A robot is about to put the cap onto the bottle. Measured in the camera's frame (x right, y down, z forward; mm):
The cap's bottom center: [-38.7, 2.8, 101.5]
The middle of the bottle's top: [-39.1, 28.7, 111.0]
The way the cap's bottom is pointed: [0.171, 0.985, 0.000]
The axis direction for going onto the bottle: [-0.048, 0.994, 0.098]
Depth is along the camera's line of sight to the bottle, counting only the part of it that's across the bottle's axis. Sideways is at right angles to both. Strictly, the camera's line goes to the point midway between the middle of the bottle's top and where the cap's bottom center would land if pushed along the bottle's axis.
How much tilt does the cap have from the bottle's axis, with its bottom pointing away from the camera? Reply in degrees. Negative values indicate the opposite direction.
-10

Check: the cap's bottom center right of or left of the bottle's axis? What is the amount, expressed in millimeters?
left, 3 mm

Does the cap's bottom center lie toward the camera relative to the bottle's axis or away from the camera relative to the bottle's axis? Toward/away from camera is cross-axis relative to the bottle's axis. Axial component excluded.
toward

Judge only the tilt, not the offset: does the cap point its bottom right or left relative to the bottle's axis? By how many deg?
right, 10°
